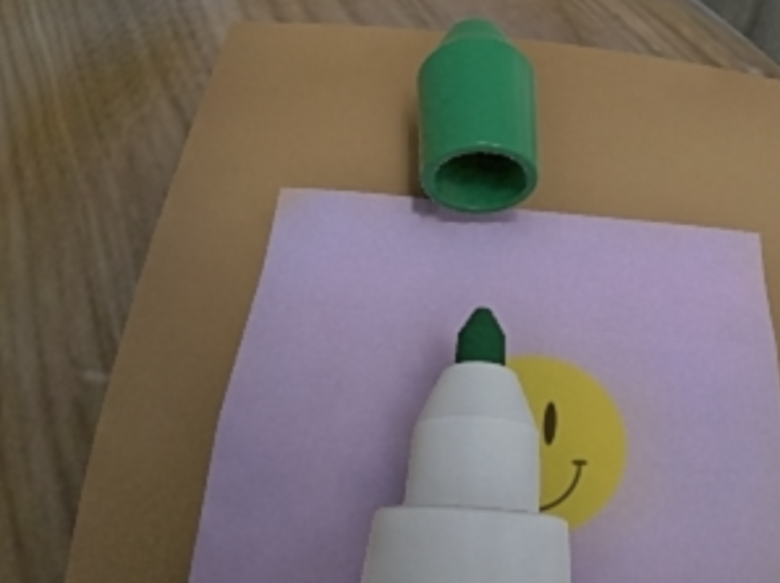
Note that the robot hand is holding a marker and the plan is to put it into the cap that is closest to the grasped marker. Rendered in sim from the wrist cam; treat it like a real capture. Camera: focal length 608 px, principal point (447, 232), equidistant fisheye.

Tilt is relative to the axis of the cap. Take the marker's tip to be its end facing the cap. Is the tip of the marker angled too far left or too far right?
Too far right

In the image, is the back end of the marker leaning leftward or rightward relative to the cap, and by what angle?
Leftward, 4°

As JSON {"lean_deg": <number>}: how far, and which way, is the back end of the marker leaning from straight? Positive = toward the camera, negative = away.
{"lean_deg": 3}

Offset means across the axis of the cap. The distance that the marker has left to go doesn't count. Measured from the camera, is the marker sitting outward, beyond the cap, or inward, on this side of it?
Inward

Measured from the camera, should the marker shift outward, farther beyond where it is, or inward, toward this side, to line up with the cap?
Outward
